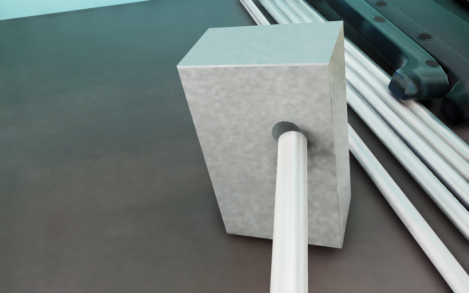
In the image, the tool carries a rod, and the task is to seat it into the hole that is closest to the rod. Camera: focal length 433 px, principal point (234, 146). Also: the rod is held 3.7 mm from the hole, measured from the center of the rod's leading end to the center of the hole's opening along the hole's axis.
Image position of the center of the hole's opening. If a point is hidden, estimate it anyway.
(287, 134)
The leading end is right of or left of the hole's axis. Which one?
right
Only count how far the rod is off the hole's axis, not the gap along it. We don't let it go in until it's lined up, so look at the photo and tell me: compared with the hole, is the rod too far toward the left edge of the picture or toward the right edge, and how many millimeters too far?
Toward the right edge, 3.1 mm
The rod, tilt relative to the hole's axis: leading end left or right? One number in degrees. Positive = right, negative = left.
-13
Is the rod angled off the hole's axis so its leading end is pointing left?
yes
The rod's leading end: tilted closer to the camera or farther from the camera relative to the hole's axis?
closer
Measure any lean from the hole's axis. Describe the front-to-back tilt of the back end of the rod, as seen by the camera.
Leaning away from the camera
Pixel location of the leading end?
(292, 140)
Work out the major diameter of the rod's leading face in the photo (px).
29 px
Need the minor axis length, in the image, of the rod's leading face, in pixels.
20 px
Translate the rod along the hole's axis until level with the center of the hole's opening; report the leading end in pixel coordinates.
(294, 135)
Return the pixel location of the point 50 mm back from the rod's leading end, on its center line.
(289, 250)
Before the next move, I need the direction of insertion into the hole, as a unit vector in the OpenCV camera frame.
[0.32, -0.62, 0.72]
